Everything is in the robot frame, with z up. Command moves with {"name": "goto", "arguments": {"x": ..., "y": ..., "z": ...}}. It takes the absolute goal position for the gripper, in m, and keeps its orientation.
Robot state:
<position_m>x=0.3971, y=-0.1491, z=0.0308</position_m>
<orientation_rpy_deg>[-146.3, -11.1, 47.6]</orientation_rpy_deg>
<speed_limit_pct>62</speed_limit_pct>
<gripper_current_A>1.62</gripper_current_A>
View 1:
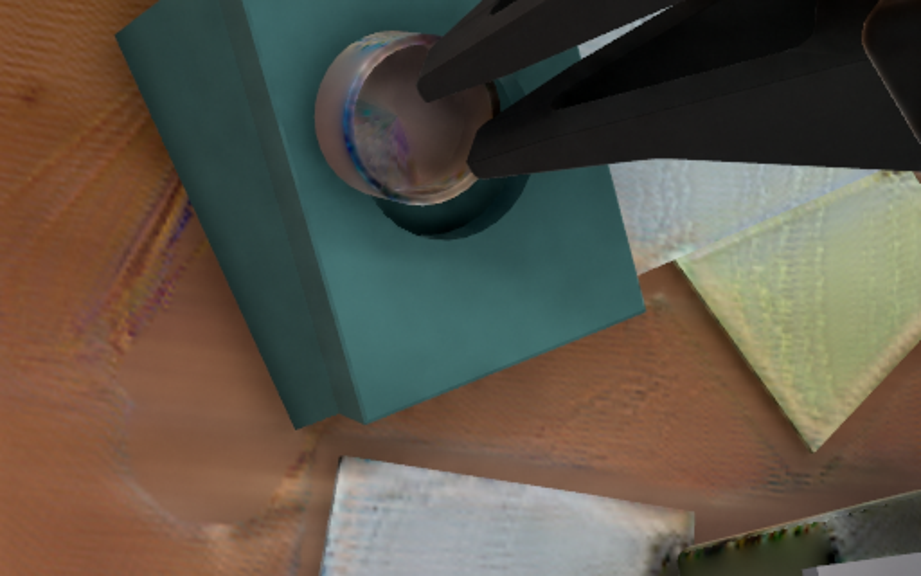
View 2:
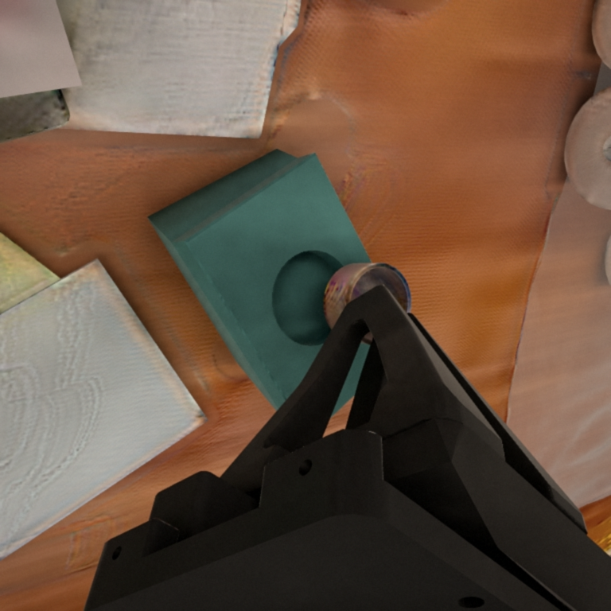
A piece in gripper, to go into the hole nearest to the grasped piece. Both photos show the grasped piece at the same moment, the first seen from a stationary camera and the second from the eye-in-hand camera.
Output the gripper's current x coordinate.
0.3971
